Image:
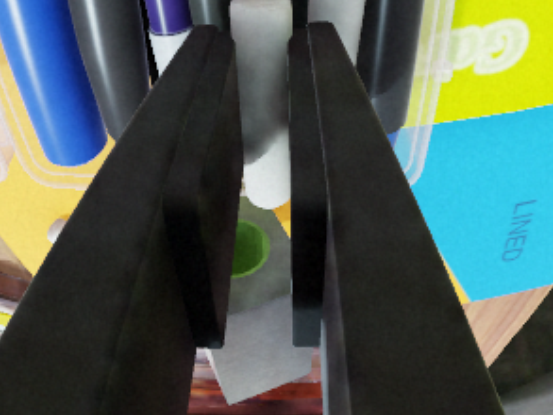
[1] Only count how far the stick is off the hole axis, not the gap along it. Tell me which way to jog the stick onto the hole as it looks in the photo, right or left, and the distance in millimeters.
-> Left, 8.0 millimeters
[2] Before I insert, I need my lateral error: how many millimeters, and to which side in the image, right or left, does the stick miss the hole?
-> 8.0 mm, right
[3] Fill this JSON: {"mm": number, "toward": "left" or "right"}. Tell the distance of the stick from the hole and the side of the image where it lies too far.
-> {"mm": 8.0, "toward": "right"}
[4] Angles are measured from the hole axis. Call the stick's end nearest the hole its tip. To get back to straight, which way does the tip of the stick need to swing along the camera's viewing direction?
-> Away from the camera
